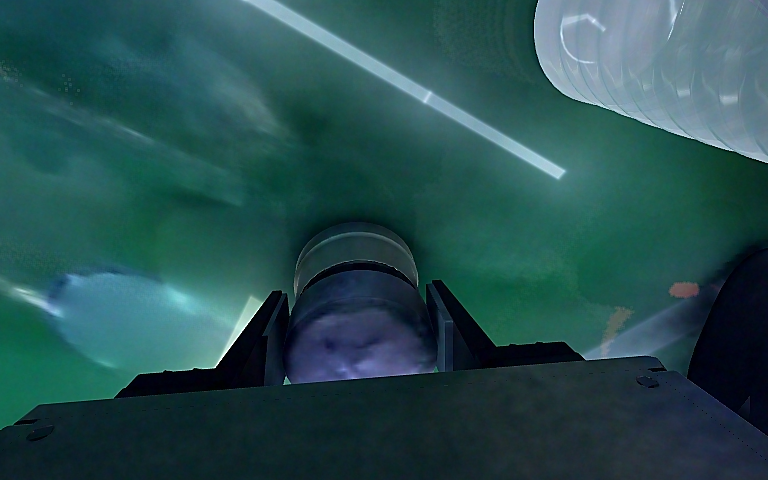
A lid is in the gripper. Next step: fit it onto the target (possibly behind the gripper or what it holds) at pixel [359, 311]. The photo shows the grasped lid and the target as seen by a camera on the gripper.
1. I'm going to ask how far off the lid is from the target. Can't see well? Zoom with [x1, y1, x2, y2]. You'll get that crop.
[230, 190, 500, 460]
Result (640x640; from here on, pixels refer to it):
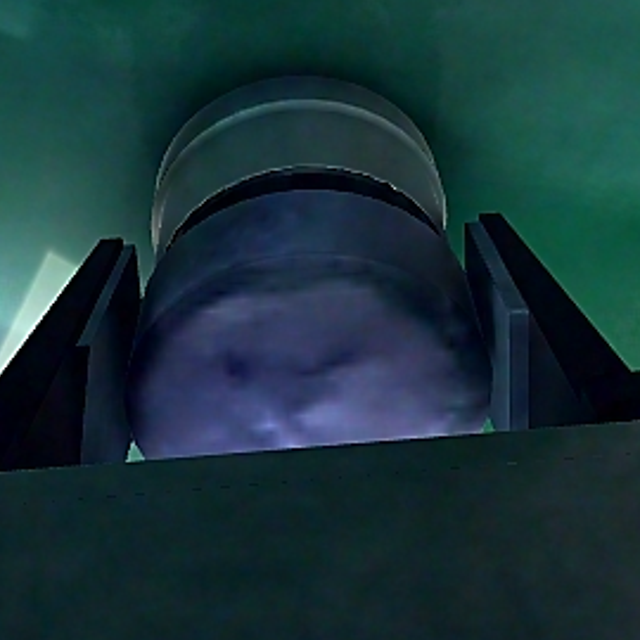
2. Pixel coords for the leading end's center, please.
(308, 327)
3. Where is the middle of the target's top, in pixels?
(306, 287)
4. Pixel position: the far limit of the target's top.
(314, 394)
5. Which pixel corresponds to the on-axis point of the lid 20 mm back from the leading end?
(311, 409)
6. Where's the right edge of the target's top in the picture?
(455, 273)
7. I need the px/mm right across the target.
5.2
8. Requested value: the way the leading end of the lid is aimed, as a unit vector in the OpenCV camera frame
[-0.08, -0.49, 0.87]
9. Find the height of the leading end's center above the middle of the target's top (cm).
0.84 cm
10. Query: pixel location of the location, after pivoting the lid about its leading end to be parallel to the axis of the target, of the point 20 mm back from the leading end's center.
(315, 410)
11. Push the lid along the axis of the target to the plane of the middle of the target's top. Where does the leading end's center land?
(306, 297)
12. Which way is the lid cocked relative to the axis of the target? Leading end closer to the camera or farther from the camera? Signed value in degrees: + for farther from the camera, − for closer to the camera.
1
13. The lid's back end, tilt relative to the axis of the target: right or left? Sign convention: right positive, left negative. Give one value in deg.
-2
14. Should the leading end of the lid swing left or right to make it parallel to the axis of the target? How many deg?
left, 2°
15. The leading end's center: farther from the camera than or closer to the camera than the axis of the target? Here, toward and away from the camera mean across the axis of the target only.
farther
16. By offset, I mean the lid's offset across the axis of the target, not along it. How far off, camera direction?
2.6 mm too far from the camera.
